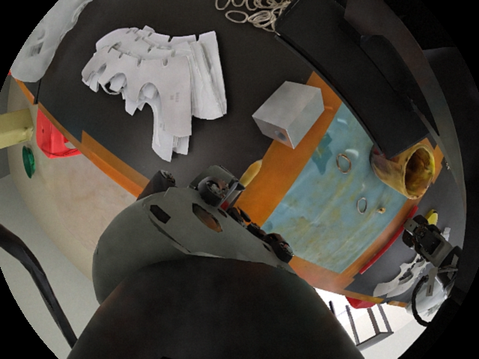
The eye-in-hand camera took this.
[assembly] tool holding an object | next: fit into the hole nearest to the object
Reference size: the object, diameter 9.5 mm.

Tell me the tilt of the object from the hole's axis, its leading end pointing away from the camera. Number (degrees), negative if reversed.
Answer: 4

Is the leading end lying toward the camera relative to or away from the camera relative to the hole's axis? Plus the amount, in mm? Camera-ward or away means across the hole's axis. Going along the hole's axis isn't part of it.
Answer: Unclear from this view: somewhere between 2.0 mm toward and 9.0 mm away. I'd look again from closer, or from another side.
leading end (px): [262, 159]
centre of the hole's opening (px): [281, 136]
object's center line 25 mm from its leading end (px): [244, 180]
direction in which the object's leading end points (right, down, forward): [0.63, -0.77, 0.10]
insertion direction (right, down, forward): [0.65, -0.76, 0.04]
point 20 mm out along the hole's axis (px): [267, 152]
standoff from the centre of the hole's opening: 26.4 mm
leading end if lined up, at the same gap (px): [262, 157]
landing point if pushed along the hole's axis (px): [279, 138]
